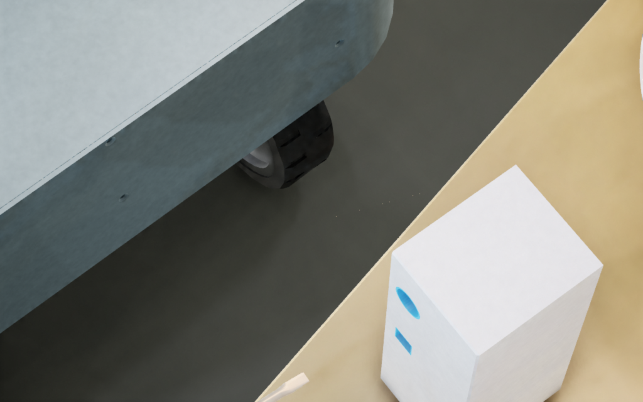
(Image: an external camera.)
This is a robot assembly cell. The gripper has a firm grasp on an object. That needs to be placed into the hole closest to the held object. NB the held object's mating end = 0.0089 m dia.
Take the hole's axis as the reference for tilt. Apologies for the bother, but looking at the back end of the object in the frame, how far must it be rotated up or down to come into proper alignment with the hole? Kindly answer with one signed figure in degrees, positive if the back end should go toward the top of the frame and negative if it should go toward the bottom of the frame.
-3°
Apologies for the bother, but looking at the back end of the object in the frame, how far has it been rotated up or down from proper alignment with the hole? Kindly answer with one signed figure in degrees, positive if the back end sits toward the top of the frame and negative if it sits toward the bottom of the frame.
+3°
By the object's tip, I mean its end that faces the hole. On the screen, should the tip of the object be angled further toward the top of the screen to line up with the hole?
Yes
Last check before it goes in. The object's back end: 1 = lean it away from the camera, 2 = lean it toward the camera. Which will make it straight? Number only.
1
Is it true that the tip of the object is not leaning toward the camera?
Yes
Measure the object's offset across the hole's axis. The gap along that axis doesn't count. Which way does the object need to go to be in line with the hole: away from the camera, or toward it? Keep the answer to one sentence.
It needs to go toward the camera.
